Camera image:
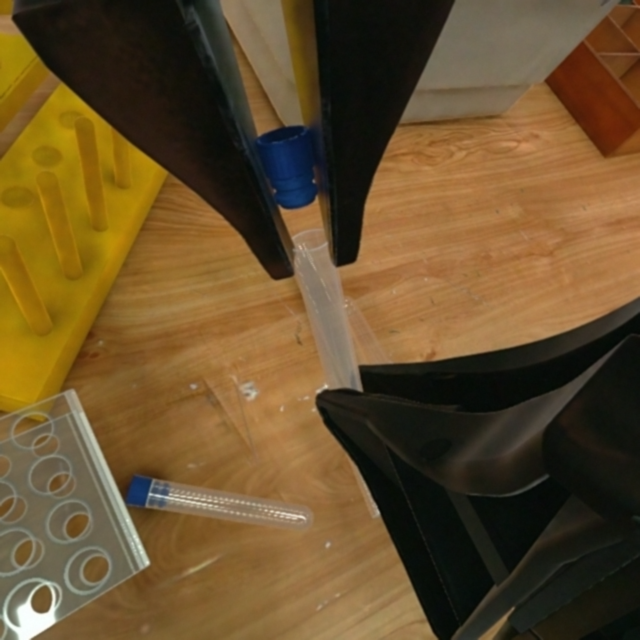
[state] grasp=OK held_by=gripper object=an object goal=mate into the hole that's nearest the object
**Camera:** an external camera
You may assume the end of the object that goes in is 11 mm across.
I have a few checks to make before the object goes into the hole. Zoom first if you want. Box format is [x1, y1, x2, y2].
[240, 60, 450, 270]
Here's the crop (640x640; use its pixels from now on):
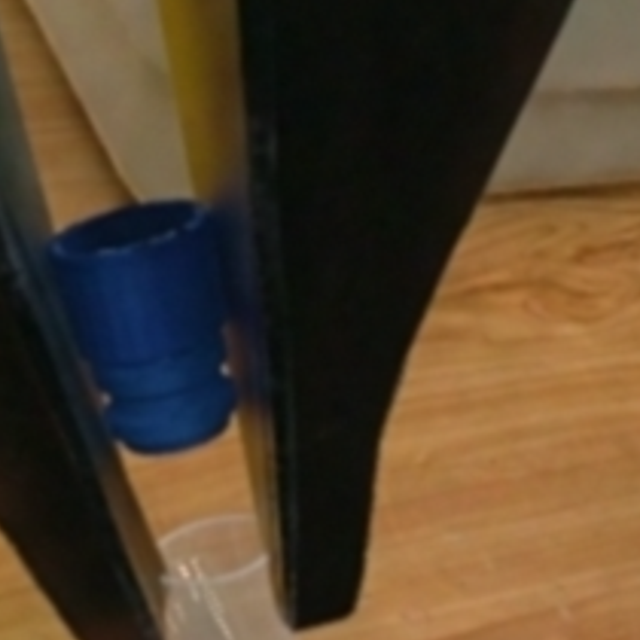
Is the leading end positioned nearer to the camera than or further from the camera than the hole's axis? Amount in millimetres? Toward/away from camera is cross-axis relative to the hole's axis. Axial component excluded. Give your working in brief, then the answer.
Leading end at (177, 431), hole at (212, 548)
Gap along the axis ≈ 12.4 mm
Pushed straight in, it lands at (209, 563)
Its miss has a component of 13.6 px nearer to the camera
Scale that way ≈ 5.1 px/mm
Offset = 13.6 / 5.1 = 2.7 mm
=> Nearer, 2.7 mm
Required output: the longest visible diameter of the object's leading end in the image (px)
131 px
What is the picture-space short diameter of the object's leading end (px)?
50 px
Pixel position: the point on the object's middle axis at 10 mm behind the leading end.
(148, 313)
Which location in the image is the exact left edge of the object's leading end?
(112, 447)
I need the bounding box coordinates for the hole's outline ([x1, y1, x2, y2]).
[150, 517, 275, 580]
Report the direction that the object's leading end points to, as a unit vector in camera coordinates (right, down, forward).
[0.20, 0.78, 0.59]
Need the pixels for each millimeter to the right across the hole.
11.2
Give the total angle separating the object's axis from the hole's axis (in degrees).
0 deg
